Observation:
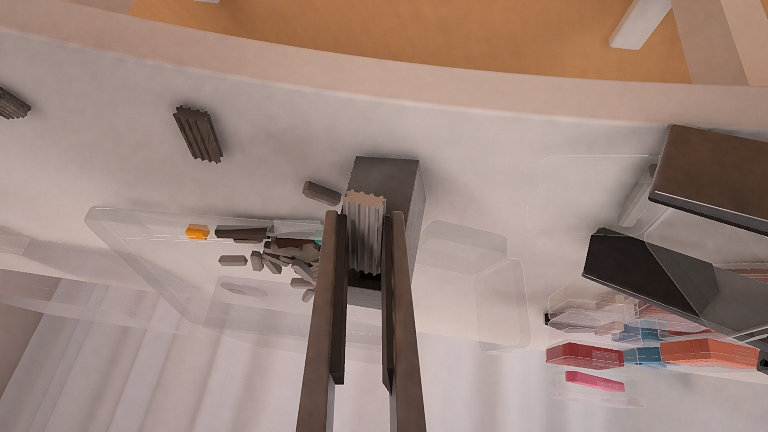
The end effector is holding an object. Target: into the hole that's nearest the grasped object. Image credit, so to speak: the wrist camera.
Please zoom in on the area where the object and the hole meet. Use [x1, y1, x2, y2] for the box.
[270, 150, 420, 300]
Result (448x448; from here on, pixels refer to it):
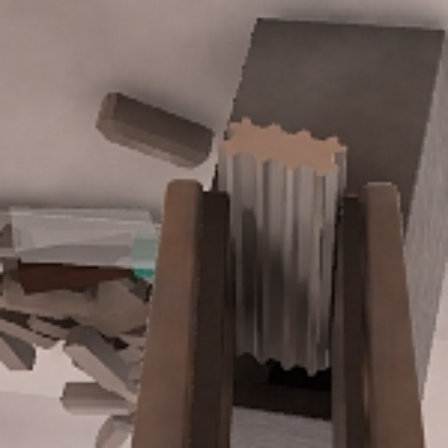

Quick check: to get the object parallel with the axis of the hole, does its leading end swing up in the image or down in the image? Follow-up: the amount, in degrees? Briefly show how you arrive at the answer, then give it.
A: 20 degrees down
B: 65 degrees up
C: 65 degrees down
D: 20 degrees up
Leading end at [280, 346]
30 mm back along its center line: [282, 184]
If it were straight, that would be at [219, 259]
The difference has a component of 79.4 px up in the image
At about 7.85 px/mm, that's 79.4 / 7.85 = 10.1 mm
Its back end leans asin(10.1 / 30) = 20° that way, so its leading end points down in the image
So: D

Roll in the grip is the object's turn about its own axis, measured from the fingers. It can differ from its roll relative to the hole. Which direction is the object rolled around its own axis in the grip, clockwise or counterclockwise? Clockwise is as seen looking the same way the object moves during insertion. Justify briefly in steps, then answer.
Across its leading end, its midline runs from [230, 334] to [330, 358]
Square in the fingers, that would run from [227, 345] to [332, 346]
So it's rolled about 17° clockwise
So: clockwise

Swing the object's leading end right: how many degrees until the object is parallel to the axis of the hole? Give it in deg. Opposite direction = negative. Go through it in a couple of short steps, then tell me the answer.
Leading end at [280, 346]
30 mm back along its center line: [282, 184]
If it were straight, that would be at [219, 259]
The difference has a component of 54.6 px right
At about 8.45 px/mm, that's 54.6 / 8.45 = 6.5 mm
Its back end leans asin(6.5 / 30) = 13° that way, so its leading end points left
So: 13

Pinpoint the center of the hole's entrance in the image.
[286, 350]

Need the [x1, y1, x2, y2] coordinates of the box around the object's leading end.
[222, 315, 337, 378]

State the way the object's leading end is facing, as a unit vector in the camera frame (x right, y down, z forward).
[-0.04, 0.72, 0.69]

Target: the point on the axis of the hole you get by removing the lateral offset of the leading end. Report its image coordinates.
[281, 343]

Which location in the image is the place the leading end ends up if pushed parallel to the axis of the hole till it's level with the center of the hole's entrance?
[285, 354]
